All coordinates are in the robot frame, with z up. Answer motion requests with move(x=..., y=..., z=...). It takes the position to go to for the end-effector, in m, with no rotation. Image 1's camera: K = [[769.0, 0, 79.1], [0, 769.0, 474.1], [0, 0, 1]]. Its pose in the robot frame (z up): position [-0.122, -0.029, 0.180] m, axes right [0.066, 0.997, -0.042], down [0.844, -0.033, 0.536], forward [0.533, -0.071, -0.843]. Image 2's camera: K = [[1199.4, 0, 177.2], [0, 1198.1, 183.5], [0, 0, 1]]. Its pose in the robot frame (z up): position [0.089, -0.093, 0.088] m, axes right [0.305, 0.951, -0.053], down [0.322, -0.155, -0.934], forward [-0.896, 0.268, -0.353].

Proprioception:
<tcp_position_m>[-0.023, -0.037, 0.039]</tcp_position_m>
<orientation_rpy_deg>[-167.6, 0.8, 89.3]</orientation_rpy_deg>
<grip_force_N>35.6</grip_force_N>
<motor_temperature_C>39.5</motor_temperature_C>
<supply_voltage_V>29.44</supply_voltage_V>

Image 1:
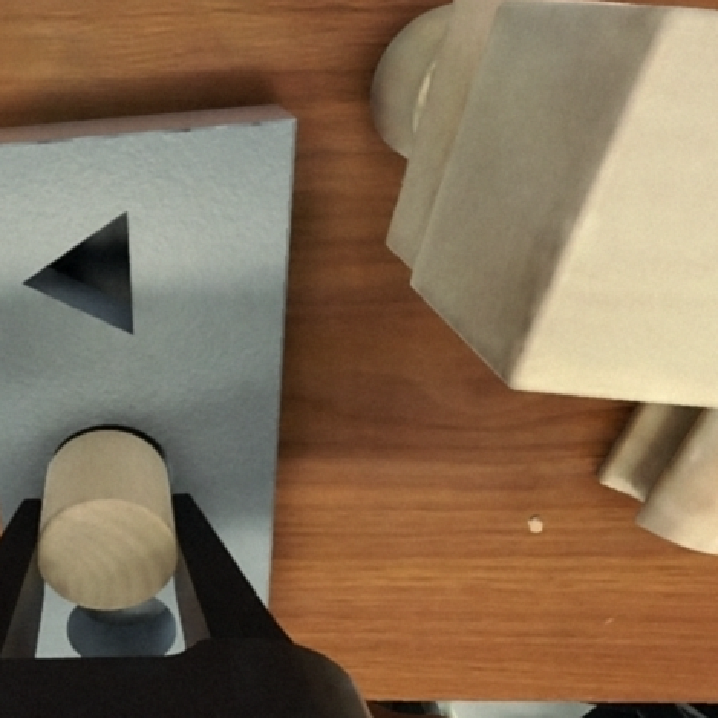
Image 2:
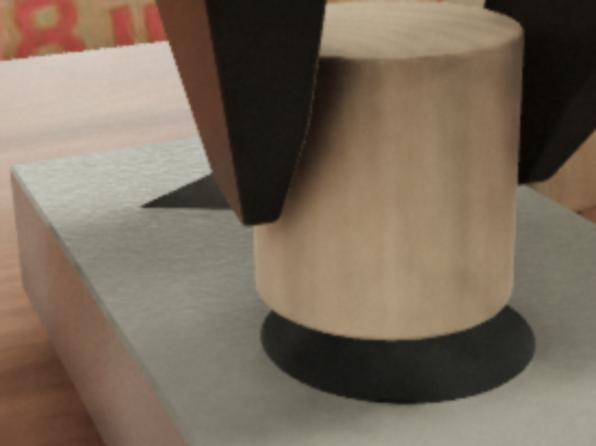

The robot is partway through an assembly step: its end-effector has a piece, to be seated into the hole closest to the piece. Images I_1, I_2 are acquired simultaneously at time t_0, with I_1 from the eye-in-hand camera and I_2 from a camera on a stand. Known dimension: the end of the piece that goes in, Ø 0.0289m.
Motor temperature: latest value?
39.5 C

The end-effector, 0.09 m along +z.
move(x=-0.023, y=-0.037, z=0.129)
